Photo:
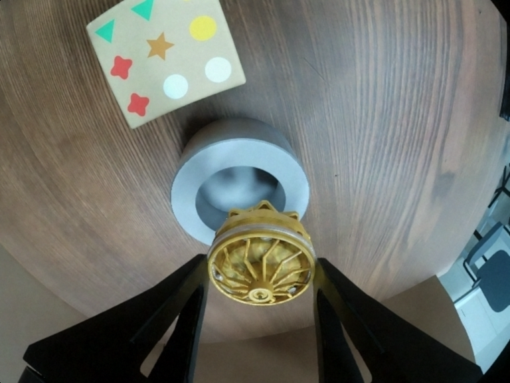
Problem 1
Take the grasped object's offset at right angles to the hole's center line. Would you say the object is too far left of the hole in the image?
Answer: No

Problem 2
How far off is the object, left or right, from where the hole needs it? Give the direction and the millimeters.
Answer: 9.0 mm right

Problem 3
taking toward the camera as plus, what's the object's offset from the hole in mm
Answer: -9.5 mm

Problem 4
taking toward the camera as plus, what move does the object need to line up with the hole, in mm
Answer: +9.5 mm

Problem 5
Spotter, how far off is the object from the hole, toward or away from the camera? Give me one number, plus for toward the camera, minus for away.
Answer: -9.5 mm

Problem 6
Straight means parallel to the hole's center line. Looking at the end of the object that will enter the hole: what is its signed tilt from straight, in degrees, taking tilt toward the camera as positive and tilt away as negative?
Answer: -11°

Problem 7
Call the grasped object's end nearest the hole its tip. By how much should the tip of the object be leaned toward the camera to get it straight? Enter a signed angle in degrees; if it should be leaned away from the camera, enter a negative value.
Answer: 11°

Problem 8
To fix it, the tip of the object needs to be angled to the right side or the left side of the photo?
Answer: It needs to be angled to the left side.

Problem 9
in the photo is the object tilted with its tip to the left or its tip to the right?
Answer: right
